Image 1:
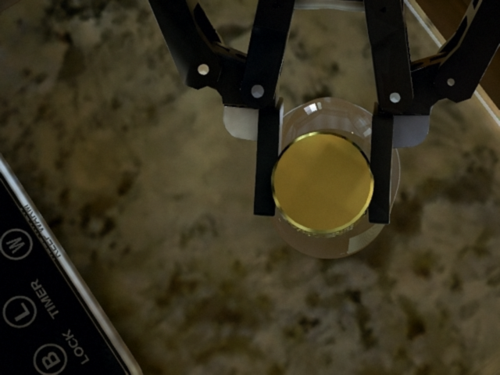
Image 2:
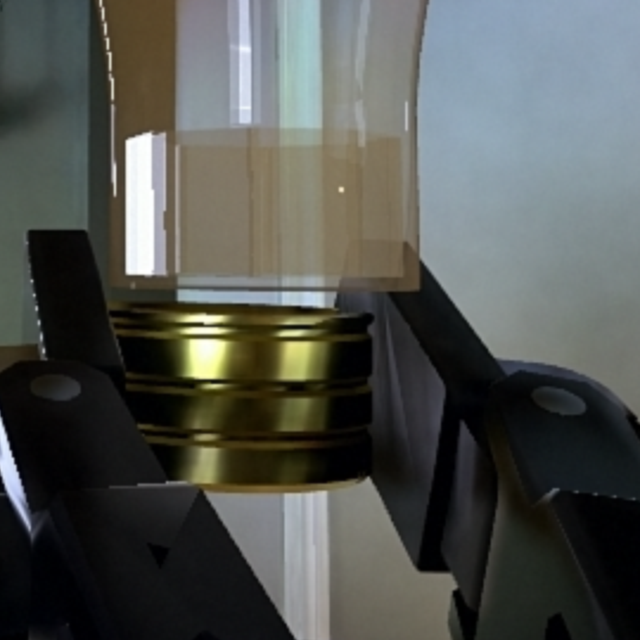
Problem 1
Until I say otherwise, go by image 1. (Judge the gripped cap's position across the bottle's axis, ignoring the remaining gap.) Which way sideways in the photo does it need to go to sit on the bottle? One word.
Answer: right

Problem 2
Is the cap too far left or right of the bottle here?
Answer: left

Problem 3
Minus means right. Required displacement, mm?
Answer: -1.9 mm

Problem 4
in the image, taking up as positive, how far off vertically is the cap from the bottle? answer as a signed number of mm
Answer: -16.1 mm

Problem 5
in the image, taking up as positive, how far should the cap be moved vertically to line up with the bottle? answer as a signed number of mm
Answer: +16.1 mm

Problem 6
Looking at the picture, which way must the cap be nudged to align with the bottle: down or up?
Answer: Up
